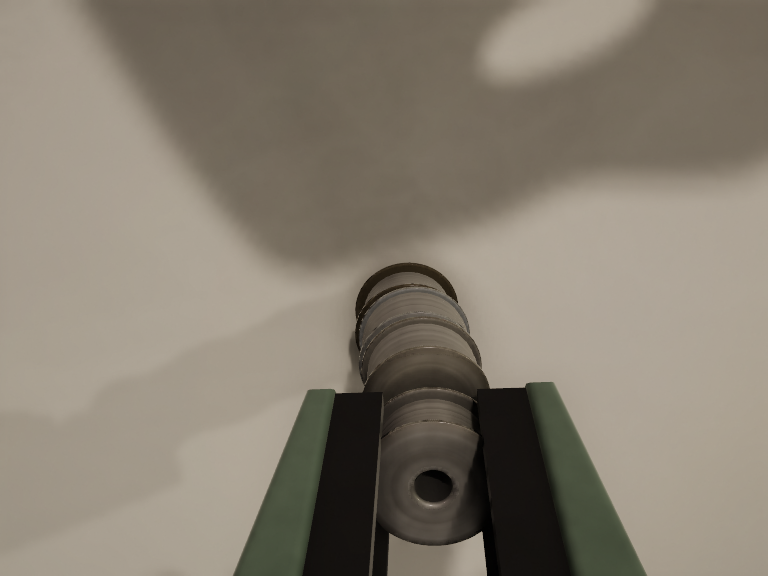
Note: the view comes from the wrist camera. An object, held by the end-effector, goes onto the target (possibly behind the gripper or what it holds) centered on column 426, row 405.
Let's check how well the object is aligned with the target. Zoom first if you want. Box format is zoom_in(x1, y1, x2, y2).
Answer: zoom_in(340, 330, 560, 550)
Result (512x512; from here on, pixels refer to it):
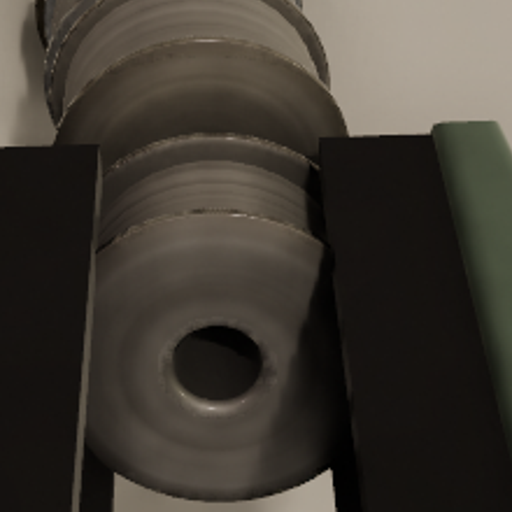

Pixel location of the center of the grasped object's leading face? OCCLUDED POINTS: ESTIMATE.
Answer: (214, 267)

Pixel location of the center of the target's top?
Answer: (202, 174)

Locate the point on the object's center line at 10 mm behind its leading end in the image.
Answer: (216, 351)

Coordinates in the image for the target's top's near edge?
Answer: (183, 45)

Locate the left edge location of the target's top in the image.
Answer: (51, 195)

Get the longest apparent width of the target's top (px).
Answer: 303 px

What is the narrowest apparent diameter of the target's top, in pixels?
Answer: 249 px

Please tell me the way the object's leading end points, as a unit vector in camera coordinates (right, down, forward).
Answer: [0.05, -0.34, 0.94]

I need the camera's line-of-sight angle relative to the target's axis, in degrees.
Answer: 36°

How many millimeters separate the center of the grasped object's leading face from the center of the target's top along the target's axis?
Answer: 5.7 mm

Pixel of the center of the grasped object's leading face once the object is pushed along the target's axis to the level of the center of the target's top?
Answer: (207, 217)

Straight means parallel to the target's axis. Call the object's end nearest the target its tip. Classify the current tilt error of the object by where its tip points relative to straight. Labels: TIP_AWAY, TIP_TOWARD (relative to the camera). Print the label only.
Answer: TIP_AWAY

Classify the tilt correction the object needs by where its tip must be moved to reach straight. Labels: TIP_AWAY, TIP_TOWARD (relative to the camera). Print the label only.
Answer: TIP_TOWARD

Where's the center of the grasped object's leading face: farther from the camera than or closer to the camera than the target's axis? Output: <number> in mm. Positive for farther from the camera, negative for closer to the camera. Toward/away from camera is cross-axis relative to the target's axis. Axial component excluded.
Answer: +3.9

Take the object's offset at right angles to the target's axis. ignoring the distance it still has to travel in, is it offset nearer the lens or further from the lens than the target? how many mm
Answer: further from the lens, 3.9 mm
